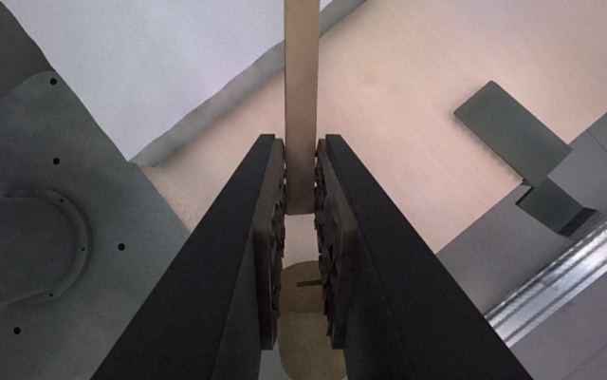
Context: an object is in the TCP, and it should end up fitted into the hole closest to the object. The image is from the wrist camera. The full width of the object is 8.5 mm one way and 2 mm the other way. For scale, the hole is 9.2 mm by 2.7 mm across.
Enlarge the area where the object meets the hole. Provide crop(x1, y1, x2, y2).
crop(180, 100, 390, 310)
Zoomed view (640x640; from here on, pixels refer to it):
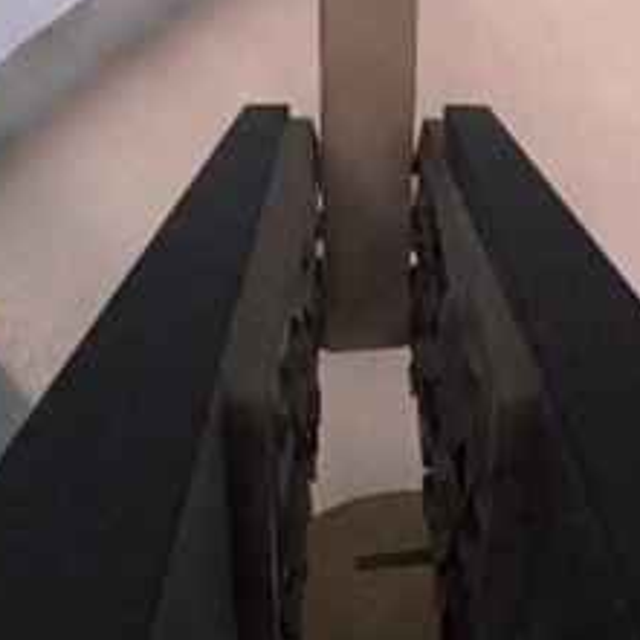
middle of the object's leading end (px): (365,349)
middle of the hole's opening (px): (394,559)
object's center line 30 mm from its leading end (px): (368,32)
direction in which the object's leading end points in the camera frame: [-0.01, 0.94, 0.35]
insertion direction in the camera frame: [0.11, 0.94, 0.32]
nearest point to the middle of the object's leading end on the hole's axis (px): (368,351)
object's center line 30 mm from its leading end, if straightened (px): (325,33)
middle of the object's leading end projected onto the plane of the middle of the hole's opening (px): (392,557)
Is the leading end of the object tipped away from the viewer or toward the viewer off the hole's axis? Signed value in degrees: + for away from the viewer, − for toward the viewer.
2
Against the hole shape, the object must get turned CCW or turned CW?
CW
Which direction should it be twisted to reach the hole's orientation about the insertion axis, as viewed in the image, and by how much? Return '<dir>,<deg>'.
clockwise,8
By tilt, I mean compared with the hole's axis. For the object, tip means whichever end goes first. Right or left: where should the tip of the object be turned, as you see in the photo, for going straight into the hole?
right
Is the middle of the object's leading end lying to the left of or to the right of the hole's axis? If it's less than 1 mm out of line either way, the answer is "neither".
neither
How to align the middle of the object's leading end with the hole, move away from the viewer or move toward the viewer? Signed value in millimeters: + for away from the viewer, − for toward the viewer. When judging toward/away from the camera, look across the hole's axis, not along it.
-0.5
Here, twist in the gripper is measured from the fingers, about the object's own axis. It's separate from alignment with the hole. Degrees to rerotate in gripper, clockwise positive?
+8°
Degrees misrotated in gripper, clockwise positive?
-8°
